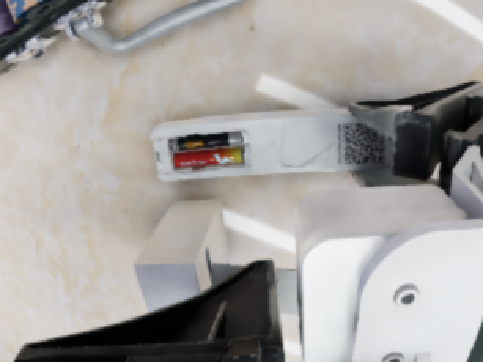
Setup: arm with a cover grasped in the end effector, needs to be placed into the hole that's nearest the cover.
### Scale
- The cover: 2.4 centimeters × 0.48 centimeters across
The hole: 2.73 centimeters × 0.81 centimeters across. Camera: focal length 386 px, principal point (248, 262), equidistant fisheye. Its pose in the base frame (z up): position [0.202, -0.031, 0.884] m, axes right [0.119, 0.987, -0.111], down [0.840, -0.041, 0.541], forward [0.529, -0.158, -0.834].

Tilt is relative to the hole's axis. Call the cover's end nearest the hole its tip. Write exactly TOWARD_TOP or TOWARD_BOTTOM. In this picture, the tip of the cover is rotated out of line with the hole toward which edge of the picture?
TOWARD_TOP
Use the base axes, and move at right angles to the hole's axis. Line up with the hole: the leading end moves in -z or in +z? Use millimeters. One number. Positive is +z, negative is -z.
-18
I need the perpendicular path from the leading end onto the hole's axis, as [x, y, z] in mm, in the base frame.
[1.6, 0.0, -18.4]
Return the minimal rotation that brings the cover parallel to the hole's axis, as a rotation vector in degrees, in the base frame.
[-13, 0, -1]
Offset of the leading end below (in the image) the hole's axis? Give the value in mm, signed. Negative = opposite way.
+9
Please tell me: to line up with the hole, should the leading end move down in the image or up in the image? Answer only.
up
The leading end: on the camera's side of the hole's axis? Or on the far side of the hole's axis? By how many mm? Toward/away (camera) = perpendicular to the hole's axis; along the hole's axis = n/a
Unclear from this view: probably between 18 mm to the camera's side and 2 mm to the camera's side. I'd look again from closer, or from another side.
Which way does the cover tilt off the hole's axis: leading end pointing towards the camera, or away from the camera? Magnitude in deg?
away, 11 degrees
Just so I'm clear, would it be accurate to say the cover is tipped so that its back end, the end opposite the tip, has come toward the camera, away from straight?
Yes
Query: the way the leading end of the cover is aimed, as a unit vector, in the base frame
[0.01, -0.98, -0.22]
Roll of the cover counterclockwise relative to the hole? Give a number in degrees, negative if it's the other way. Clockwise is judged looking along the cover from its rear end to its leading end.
-21
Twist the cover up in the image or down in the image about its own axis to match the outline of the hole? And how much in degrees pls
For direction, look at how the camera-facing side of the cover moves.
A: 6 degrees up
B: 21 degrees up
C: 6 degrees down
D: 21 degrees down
D
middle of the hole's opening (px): (209, 267)
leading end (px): (213, 283)
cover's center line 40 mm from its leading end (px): (283, 290)
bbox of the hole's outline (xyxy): [204, 244, 214, 289]
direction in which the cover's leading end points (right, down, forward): [-0.94, -0.07, 0.34]
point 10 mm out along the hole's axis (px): (226, 267)
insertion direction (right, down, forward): [-0.99, 0.03, 0.15]
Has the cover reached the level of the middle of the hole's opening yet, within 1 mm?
no
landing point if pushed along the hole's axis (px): (203, 283)
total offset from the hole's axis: 18 mm
